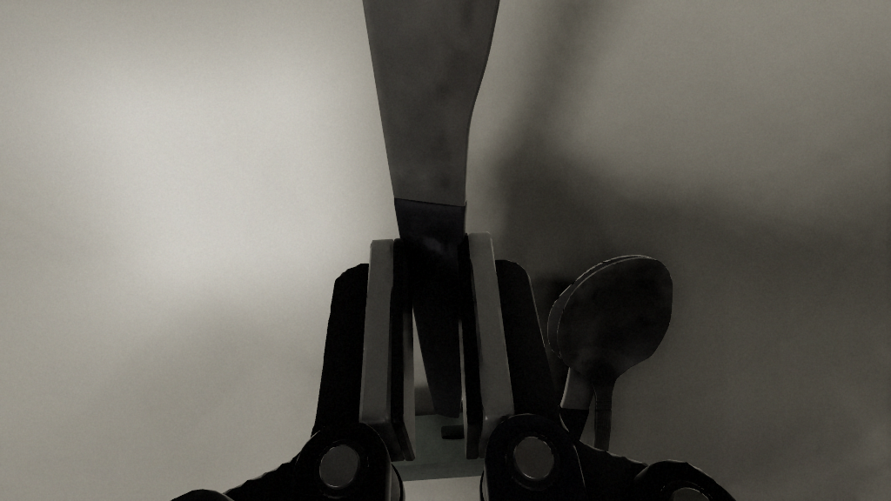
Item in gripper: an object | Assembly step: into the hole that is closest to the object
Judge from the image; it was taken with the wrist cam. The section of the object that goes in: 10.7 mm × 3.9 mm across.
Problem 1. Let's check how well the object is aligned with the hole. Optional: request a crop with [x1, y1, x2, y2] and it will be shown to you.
[390, 360, 490, 460]
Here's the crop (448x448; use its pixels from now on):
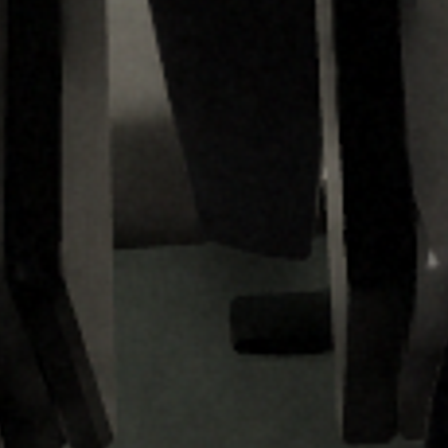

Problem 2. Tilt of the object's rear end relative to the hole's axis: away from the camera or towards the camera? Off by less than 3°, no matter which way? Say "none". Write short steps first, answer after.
Leading end at (258, 238)
30 mm back along its center line: (248, 100)
If it were straight, that would be at (249, 102)
The difference has a component of 1.9 px away from the camera
At about 13.1 px/mm, that's 1.9 / 13.1 = 0.1 mm
Its rear end leans asin(0.1 / 30) = 0° that way
Answer: none

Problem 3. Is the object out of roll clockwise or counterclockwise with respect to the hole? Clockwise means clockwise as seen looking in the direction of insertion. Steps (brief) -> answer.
Across its leading end, its midline runs from (204, 226) to (312, 250)
Matched to the hole, that would run from (203, 242) to (313, 234)
So it's rolled about 16° clockwise
Answer: clockwise

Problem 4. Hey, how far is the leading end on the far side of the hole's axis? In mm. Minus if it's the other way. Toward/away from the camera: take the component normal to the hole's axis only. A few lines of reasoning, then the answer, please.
Leading end at (258, 238), hole at (299, 323)
Gap along the axis ≈ 0.9 mm
Pushed straight in, it lands at (258, 241)
Its miss has a component of 83.3 px away from the camera
Scale that way ≈ 12.06 px/mm
Offset = 83.3 / 12.06 = 6.9 mm
Answer: 6.9
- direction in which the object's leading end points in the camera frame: [0.03, 0.64, 0.76]
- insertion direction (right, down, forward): [0.03, 0.64, 0.77]
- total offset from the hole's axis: 7.6 mm
